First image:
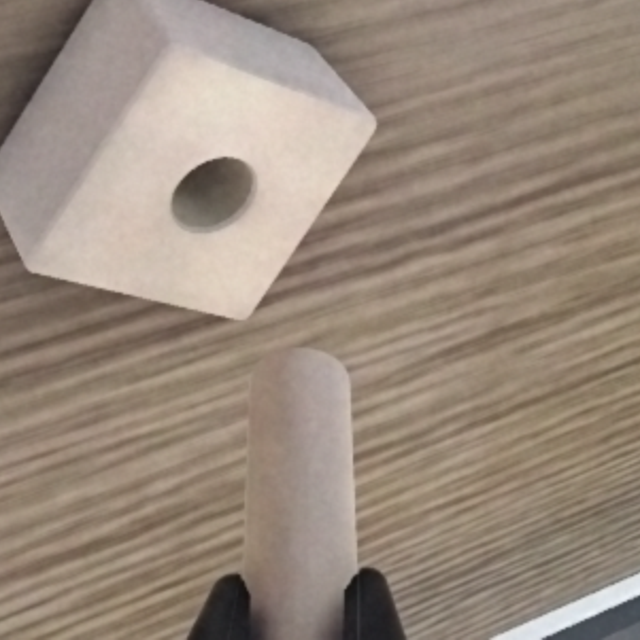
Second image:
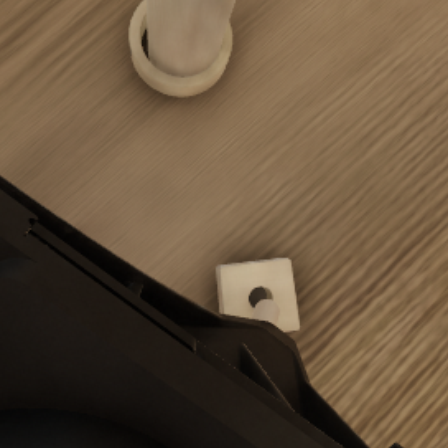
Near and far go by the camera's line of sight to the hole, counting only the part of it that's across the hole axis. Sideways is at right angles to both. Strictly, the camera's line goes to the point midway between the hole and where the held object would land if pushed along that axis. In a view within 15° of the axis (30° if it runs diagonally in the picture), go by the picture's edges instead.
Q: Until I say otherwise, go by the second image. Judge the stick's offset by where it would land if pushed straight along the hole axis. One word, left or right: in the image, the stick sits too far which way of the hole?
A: left

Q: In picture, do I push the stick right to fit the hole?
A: Yes

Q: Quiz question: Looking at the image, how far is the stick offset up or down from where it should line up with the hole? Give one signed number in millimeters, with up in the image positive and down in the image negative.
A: -2.2 mm

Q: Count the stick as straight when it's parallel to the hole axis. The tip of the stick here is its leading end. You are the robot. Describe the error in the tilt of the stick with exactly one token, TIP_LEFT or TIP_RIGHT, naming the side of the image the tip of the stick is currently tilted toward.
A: TIP_RIGHT

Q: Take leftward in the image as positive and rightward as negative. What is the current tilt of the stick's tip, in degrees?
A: -18°

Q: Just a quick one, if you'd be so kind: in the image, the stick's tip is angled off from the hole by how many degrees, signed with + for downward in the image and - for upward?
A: -18°
